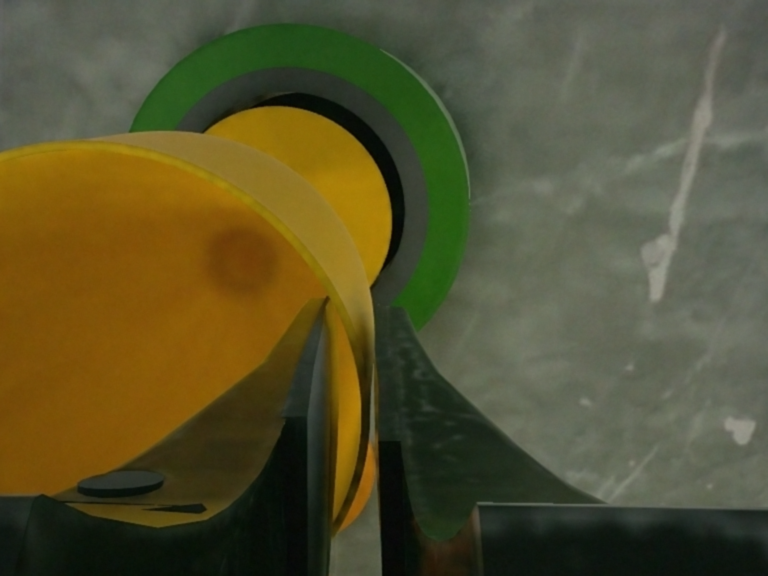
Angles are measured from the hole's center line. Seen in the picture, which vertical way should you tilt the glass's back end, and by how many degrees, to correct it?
Up, 2°
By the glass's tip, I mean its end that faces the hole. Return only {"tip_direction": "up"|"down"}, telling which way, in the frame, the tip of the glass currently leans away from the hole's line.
{"tip_direction": "up"}
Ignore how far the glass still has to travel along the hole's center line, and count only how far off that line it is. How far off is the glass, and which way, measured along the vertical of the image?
3.0 mm toward the bottom
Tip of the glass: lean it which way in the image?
Right
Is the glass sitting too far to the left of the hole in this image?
Yes
